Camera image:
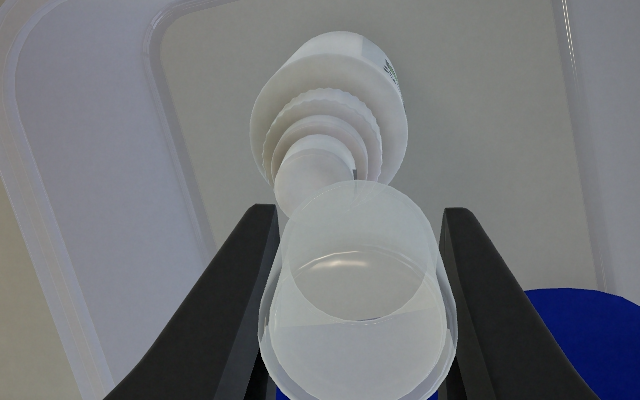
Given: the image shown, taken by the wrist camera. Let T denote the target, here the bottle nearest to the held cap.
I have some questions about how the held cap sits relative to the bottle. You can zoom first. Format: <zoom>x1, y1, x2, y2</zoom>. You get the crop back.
<zoom>210, 40, 570, 400</zoom>
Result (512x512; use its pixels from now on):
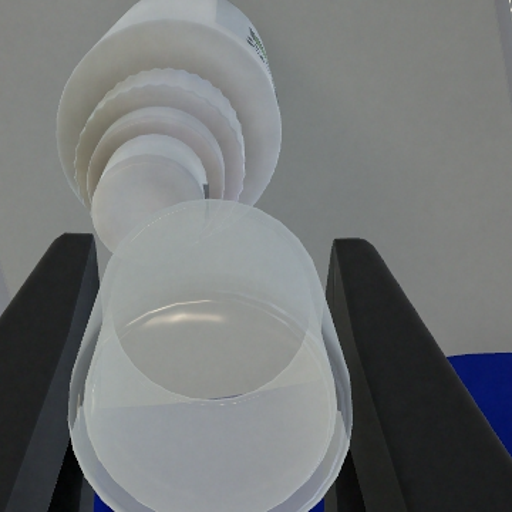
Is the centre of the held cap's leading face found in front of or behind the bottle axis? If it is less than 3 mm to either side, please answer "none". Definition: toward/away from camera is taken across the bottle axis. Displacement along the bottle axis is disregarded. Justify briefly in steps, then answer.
Leading end at (210, 305), bottle at (147, 213)
Gap along the axis ≈ 24.2 mm
Pushed straight on, it lands at (213, 234)
Its miss has a component of 11.3 px away from the viewer
Scale that way ≈ 8.13 px/mm
Offset = 11.3 / 8.13 = 1.4 mm
Answer: none
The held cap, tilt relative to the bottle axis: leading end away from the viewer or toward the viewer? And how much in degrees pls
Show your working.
If it were straight, the held cap would be seen about 20° from end-on
It's seen about 19° from end-on
Its tail end leans 20 - 19 = 1° toward the viewer, so its leading end points away from the viewer
Answer: Away, 1°
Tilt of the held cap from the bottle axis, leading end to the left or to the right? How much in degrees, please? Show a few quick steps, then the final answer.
Leading end at (210, 305)
20 mm back along its center line: (209, 387)
If it were straight, that would be at (207, 393)
The difference has a component of 1.7 px to the right
At about 12.62 px/mm, that's 1.7 / 12.62 = 0.1 mm
Its tail end leans asin(0.1 / 20) = 0° that way
Answer: 0°
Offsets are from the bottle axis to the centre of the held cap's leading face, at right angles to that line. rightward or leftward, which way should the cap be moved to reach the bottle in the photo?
leftward
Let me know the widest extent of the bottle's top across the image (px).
116 px
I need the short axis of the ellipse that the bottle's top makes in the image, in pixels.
109 px
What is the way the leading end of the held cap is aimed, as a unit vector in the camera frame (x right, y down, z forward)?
[0.05, -0.25, 0.97]
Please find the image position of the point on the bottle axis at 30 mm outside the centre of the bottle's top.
(125, 300)
